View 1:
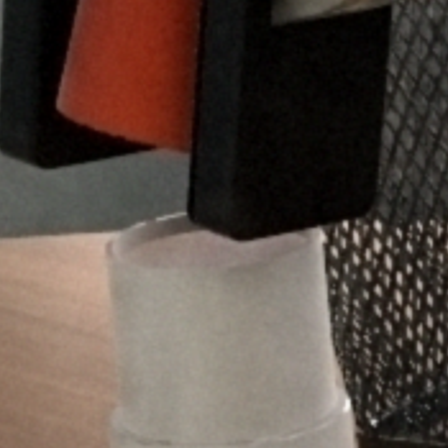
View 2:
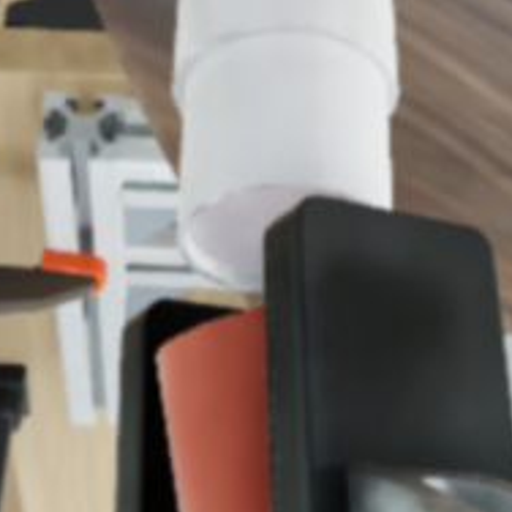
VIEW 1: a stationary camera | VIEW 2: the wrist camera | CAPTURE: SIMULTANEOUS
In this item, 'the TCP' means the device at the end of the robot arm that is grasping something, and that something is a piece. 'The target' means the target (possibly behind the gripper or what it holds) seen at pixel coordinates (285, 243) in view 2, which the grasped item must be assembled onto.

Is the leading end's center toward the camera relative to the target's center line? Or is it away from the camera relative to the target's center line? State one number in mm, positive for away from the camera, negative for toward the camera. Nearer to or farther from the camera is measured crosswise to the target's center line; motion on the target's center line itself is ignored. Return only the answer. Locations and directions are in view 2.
-2.9
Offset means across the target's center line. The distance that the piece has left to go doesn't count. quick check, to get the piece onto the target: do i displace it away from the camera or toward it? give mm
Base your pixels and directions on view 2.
away from the camera, 2.9 mm
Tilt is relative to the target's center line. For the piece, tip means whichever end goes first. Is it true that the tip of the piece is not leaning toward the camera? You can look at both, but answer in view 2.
No
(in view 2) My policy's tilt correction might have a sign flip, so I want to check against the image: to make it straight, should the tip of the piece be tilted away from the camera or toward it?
The tip should be tilted away from the camera.
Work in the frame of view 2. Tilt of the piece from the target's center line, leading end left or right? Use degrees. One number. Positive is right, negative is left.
-10
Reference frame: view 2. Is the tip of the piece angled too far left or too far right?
Too far left
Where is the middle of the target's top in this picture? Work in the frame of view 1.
[213, 238]
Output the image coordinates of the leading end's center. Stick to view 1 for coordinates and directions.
[179, 133]
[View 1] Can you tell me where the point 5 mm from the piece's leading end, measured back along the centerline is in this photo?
[188, 87]
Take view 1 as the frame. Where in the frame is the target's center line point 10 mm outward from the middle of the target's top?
[204, 147]
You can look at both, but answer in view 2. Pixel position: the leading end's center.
[290, 330]
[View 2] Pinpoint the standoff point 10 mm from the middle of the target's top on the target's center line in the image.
[285, 330]
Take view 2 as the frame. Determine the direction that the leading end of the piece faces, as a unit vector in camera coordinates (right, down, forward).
[-0.19, -0.88, 0.43]
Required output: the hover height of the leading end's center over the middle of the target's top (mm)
11.4
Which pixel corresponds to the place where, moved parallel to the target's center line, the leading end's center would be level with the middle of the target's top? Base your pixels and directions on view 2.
[290, 229]
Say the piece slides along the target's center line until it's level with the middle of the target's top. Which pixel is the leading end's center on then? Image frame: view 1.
[188, 236]
